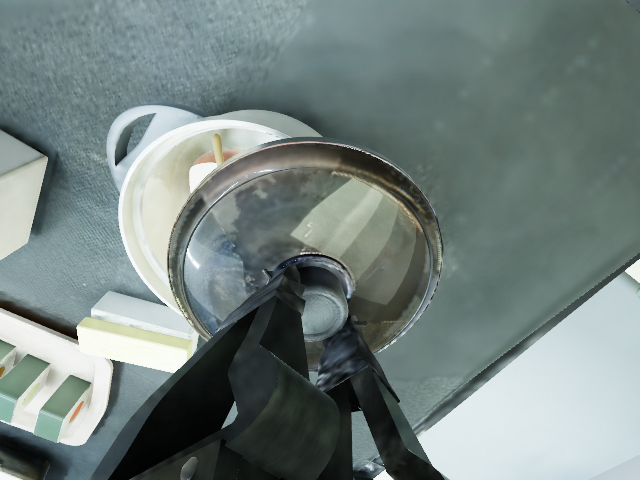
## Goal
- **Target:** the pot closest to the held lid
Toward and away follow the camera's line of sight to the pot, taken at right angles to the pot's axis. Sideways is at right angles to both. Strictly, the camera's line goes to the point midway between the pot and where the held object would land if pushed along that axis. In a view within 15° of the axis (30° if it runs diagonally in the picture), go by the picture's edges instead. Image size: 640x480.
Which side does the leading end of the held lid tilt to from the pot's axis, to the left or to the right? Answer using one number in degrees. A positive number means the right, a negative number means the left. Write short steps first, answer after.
Leading end at [308, 269]
30 mm back along its center line: [313, 314]
If it were straight, that would be at [298, 314]
The difference has a component of 13.5 px to the right
At about 2.72 px/mm, that's 13.5 / 2.72 = 5.0 mm
Its tail end leans asin(5.0 / 30) = 10° that way, so its leading end points to the left
Answer: -10
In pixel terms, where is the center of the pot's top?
[240, 247]
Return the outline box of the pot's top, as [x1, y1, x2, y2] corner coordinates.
[118, 120, 364, 338]
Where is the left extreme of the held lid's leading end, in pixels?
[173, 232]
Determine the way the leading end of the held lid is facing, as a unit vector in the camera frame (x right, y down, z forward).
[-0.09, -0.49, 0.87]
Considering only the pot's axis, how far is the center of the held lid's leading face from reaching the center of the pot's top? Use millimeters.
12.6 mm
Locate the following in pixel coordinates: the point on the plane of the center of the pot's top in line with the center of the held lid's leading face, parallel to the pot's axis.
[311, 253]
